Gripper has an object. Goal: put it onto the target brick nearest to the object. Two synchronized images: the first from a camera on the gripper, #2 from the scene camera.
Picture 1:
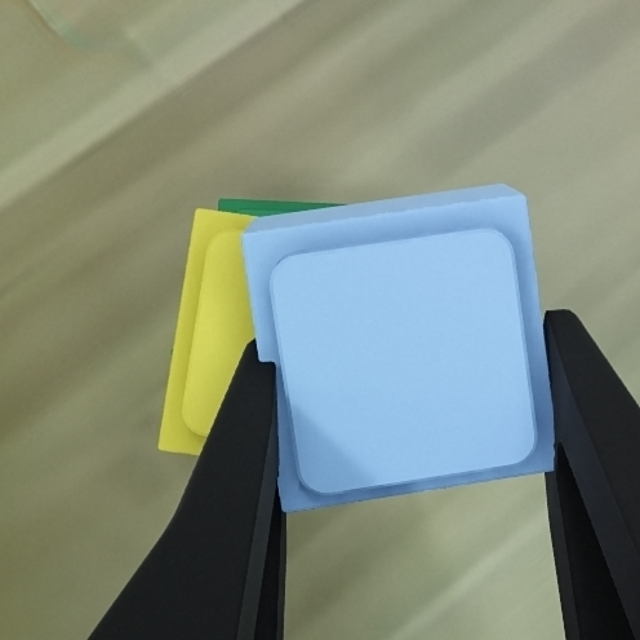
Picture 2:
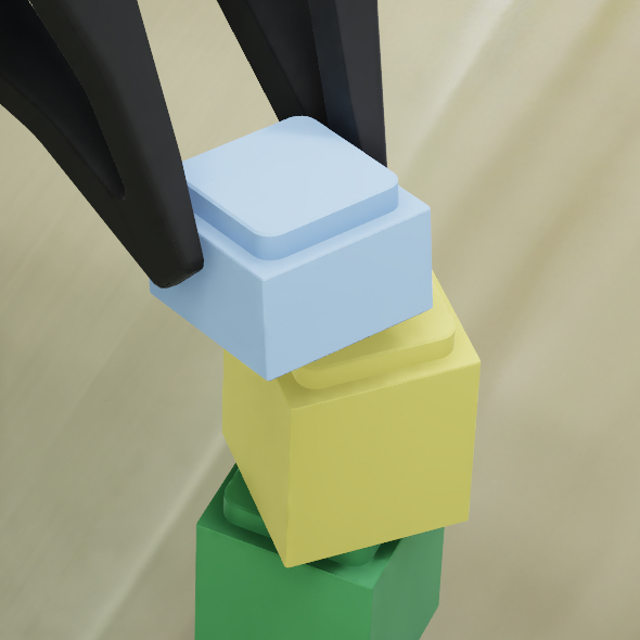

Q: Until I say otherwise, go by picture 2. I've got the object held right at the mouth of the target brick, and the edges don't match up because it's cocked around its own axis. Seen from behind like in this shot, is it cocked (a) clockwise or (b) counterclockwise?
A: b
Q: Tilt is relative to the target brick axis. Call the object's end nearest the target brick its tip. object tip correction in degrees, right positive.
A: -4
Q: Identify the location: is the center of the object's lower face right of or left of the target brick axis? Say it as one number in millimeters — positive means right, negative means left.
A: -9.7
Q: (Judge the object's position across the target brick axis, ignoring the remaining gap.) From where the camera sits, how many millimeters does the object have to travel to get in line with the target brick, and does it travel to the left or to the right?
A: 9.7 mm, to the right
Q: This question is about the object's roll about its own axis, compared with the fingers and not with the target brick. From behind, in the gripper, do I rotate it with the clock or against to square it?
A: with
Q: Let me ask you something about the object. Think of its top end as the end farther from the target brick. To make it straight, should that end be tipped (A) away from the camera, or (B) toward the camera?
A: B
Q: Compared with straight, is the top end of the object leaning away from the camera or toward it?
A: Away
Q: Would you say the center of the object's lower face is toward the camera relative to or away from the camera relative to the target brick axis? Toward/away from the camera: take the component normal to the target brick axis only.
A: toward
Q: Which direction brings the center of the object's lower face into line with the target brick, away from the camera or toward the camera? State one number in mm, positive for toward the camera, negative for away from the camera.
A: -7.6
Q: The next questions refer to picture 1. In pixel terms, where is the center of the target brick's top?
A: [298, 341]
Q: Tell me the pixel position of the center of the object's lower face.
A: [396, 325]
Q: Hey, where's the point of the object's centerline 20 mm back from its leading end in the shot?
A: [404, 355]
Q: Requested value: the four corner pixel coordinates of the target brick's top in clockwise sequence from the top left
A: [209, 224], [415, 253], [387, 459], [177, 433]
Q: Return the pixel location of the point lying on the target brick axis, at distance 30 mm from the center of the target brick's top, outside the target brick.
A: [302, 331]
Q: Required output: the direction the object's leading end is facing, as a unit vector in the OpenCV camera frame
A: [-0.10, -0.10, 0.99]
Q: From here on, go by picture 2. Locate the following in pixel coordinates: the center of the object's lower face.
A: [291, 303]
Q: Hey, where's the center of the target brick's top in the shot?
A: [353, 295]
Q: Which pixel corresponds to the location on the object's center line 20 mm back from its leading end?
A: [286, 194]
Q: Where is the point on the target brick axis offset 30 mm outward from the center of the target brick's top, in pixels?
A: [360, 158]
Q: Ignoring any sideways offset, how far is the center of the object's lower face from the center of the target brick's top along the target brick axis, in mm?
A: 5.4 mm
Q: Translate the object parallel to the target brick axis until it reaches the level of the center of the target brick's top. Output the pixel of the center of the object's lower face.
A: [290, 327]
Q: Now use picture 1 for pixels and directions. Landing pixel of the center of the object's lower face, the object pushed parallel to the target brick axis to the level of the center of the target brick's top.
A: [393, 327]
